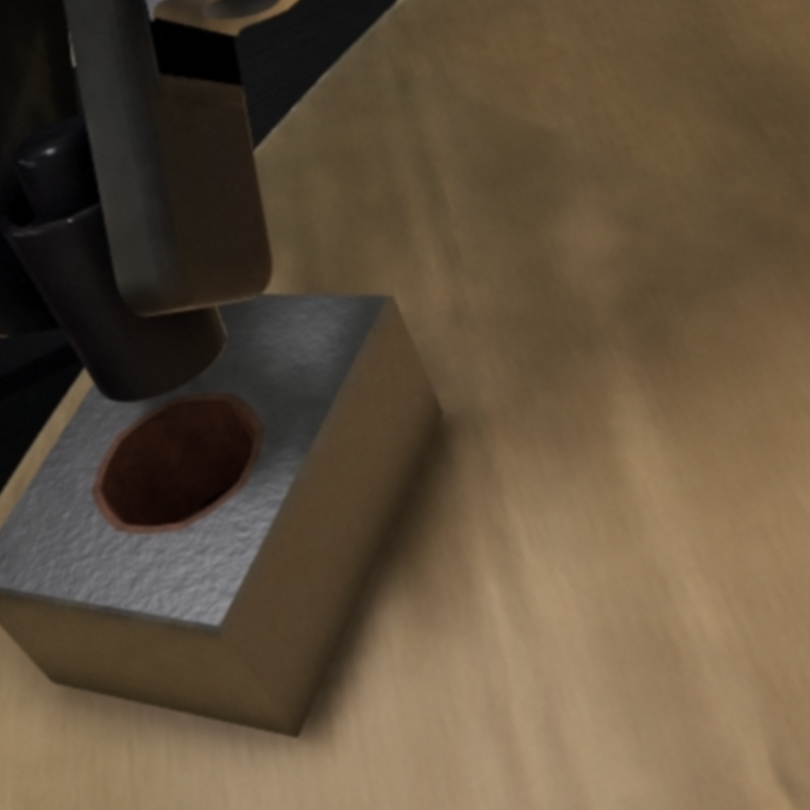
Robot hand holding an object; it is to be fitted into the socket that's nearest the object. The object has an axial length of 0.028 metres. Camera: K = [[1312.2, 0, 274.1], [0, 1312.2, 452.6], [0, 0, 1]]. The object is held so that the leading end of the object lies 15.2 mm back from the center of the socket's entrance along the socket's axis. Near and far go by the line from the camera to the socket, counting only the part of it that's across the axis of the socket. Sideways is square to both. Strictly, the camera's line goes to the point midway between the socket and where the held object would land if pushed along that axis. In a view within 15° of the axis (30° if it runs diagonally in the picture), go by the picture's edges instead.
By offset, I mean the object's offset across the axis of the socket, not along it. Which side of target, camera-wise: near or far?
Near.

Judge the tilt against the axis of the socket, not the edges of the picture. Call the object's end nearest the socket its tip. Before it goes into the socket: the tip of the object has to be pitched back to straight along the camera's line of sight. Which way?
Away from the lens
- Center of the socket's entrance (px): (177, 460)
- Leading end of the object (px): (163, 361)
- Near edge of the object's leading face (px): (182, 388)
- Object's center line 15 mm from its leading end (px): (107, 247)
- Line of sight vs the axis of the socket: 50 deg
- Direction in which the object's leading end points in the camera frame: [0.35, 0.78, 0.52]
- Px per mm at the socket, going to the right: 8.2
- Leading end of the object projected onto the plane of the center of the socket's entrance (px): (217, 449)
